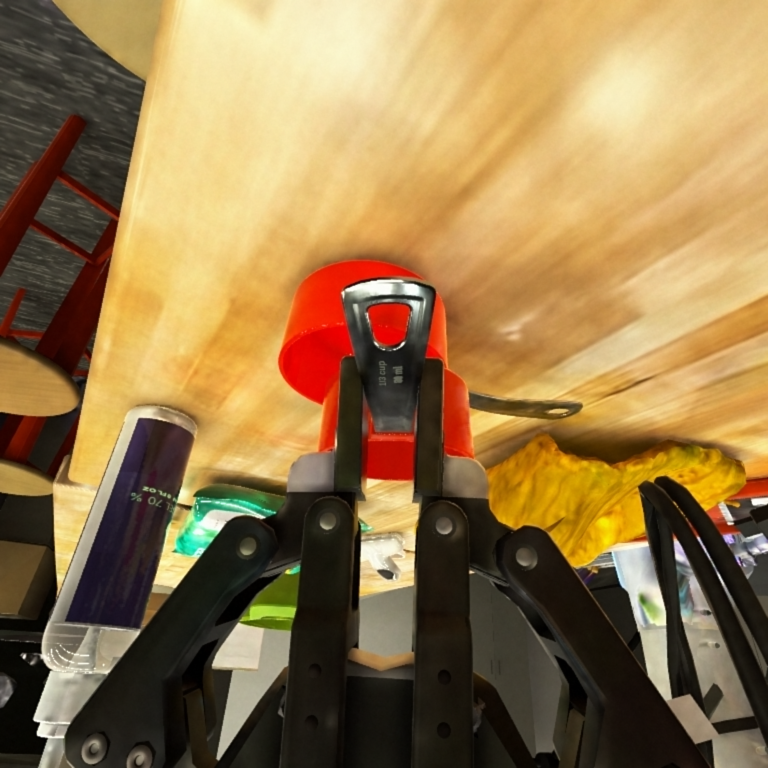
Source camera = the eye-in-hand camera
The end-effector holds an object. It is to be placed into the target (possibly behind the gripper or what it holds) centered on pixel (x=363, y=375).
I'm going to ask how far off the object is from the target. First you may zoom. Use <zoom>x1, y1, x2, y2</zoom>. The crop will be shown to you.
<zoom>250, 140, 640, 530</zoom>
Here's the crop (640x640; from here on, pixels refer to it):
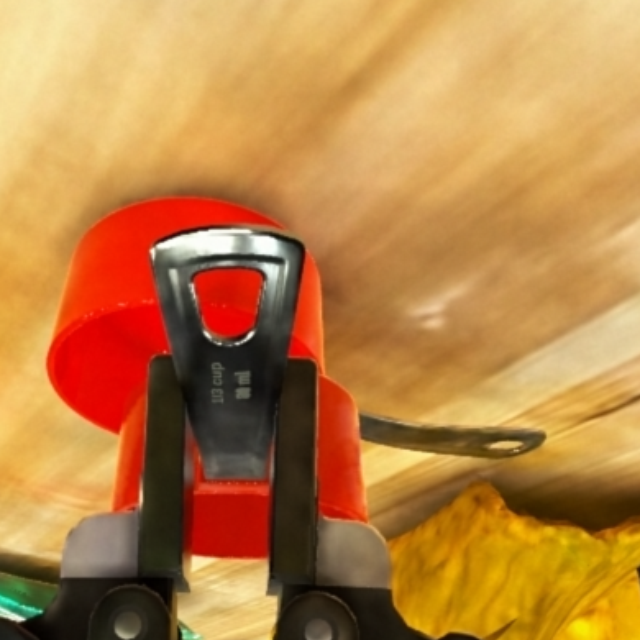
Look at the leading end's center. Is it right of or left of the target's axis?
right
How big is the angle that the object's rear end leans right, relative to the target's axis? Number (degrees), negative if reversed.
2
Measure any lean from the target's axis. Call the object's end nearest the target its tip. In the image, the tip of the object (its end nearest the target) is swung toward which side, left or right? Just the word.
left
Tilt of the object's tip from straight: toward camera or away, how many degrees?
Toward, 7°
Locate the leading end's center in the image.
[240, 408]
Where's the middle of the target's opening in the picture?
[185, 386]
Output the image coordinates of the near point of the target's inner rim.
[186, 305]
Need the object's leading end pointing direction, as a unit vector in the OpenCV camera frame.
[0.03, -0.91, 0.41]
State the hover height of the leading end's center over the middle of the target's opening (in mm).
6 mm
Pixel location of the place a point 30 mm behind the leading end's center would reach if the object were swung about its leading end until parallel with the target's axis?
[234, 516]
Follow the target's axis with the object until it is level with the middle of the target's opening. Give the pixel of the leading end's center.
[241, 389]
